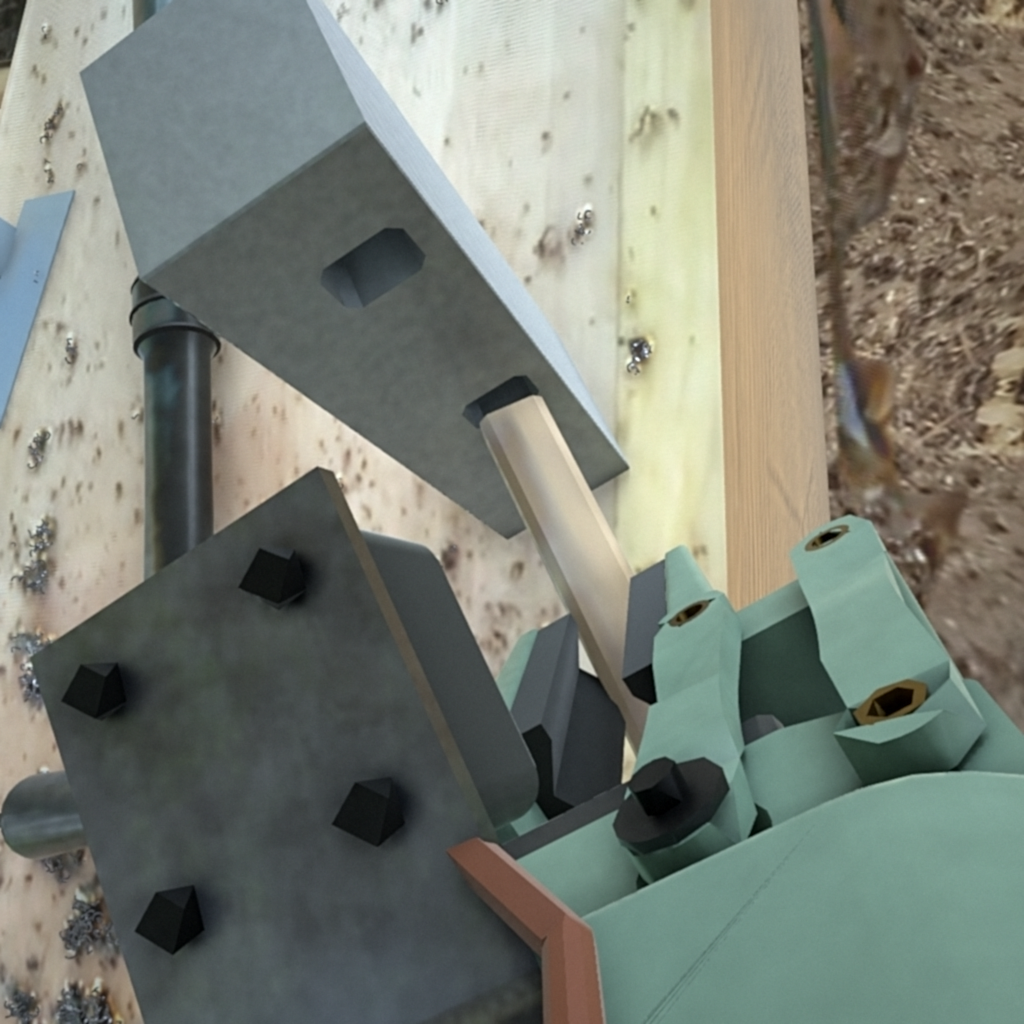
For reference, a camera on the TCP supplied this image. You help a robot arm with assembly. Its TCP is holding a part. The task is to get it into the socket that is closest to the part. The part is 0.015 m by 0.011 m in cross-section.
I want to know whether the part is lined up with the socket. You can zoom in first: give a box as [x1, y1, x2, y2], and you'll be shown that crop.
[360, 320, 670, 630]
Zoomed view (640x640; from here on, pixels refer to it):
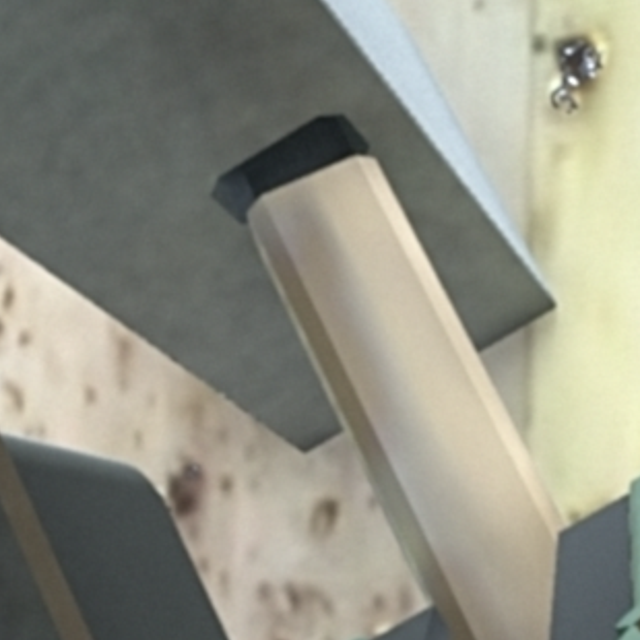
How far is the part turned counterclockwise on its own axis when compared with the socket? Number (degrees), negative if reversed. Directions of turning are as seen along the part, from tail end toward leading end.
-16
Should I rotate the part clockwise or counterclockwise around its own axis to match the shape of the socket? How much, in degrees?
16 deg counterclockwise
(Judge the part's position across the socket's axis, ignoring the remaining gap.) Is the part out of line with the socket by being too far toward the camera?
Yes
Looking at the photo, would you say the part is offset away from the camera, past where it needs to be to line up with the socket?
No
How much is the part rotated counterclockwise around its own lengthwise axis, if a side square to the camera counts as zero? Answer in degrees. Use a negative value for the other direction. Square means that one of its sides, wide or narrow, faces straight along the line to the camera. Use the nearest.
-7
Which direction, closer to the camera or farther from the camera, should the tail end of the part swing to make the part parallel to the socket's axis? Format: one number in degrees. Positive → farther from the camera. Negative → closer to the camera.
0
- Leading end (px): (314, 201)
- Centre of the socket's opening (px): (291, 170)
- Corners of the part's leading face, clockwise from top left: (244, 203), (373, 148), (381, 200), (258, 253)
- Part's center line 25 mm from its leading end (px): (407, 389)
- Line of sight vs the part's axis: 60 deg
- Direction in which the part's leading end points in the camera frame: [-0.39, -0.82, 0.42]
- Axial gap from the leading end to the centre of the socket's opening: 7 mm
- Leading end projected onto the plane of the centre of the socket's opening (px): (289, 151)
